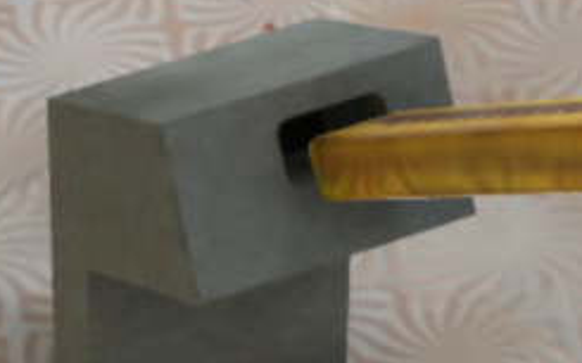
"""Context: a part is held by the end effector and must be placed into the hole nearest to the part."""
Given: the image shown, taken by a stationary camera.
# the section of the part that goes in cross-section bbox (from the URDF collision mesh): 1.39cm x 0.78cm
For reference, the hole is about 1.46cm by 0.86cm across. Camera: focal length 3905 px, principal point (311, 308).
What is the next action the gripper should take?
Tilt the part's back end 7° down in the image and 3° away from the camera, pivoting on its leading end. Shift the part 1.2 mm up in the image and 2.3 mm towards the camera. Then push it straight in.

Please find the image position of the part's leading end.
(362, 156)

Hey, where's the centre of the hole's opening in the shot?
(336, 140)

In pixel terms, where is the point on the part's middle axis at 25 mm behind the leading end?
(454, 151)

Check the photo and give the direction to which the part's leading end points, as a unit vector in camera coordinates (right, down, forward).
[-0.41, -0.01, 0.91]

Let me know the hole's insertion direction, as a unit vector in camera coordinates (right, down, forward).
[-0.43, -0.14, 0.89]

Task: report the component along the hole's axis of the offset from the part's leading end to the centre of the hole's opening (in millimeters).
3.0

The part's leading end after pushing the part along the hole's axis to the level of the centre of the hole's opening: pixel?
(351, 153)

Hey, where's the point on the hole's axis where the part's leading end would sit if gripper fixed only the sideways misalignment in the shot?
(347, 142)

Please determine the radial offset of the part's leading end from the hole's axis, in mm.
2.6
